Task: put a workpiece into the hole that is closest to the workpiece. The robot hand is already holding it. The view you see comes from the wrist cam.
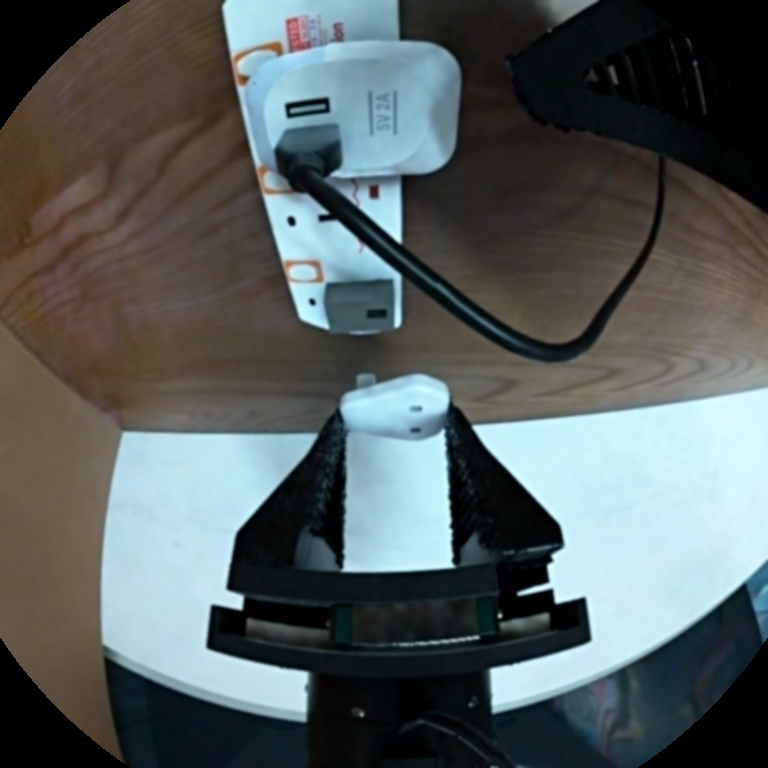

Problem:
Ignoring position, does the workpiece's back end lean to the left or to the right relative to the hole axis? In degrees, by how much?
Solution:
Left, 2°
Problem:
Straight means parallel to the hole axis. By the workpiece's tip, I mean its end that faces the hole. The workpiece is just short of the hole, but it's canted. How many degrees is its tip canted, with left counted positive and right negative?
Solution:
-2°
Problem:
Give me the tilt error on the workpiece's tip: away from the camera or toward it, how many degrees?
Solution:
Away from the camera, 3°
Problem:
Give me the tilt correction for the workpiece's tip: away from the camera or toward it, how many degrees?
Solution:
Toward the camera, 3°
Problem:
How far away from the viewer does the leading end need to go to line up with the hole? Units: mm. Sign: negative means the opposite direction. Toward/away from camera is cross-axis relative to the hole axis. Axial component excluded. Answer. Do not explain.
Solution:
-7.2
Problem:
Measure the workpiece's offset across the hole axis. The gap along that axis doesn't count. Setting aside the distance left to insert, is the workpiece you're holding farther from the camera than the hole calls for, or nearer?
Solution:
Farther
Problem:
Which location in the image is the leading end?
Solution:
[366, 375]
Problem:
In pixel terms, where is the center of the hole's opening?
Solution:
[376, 313]
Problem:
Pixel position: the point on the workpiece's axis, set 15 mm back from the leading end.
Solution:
[365, 401]
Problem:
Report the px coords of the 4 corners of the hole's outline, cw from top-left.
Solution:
[365, 309], [386, 308], [387, 318], [366, 318]
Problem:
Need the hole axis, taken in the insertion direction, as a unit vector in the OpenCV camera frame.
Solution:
[-0.03, -0.84, 0.54]
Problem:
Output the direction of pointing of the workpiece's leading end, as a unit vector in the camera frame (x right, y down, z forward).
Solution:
[0.00, -0.82, 0.58]
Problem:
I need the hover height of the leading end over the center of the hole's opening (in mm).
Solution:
33.8 mm
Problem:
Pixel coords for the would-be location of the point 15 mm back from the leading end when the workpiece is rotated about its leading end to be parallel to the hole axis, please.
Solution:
[366, 402]
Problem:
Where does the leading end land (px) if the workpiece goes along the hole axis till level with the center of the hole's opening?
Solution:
[366, 323]
